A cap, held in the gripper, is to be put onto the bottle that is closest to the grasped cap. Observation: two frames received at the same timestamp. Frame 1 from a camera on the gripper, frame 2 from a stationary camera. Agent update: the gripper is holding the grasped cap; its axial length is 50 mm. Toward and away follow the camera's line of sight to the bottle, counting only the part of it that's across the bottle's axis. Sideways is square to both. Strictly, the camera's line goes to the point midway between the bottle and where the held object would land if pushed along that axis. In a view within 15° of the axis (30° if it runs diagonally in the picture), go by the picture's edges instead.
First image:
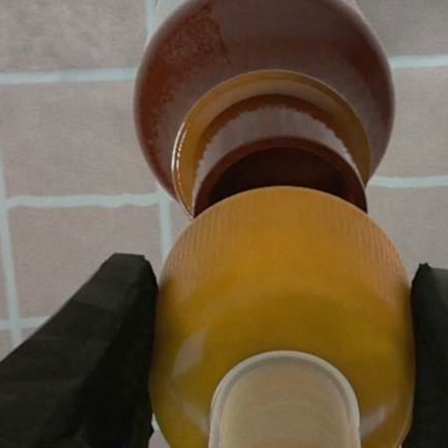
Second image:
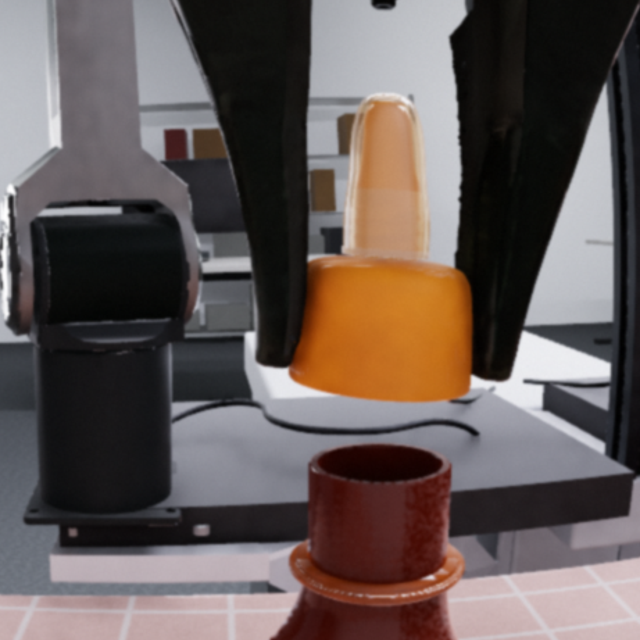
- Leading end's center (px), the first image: [284, 299]
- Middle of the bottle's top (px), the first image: [281, 218]
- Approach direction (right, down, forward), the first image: [-0.09, -0.26, 0.96]
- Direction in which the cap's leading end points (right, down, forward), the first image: [0.00, -0.27, 0.96]
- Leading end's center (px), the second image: [378, 383]
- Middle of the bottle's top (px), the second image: [380, 461]
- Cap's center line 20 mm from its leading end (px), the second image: [387, 267]
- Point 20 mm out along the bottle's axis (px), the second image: [382, 345]
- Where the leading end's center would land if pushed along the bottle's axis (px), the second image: [377, 452]
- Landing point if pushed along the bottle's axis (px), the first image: [278, 252]

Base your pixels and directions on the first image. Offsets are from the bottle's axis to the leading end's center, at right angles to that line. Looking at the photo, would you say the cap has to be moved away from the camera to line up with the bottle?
No

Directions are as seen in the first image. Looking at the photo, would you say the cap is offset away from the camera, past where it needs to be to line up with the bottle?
Yes

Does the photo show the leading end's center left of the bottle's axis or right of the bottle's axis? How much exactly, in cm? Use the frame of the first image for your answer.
0.10 cm left

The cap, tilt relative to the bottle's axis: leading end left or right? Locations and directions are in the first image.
Right

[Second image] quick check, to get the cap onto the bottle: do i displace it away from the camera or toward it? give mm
toward the camera, 5.3 mm
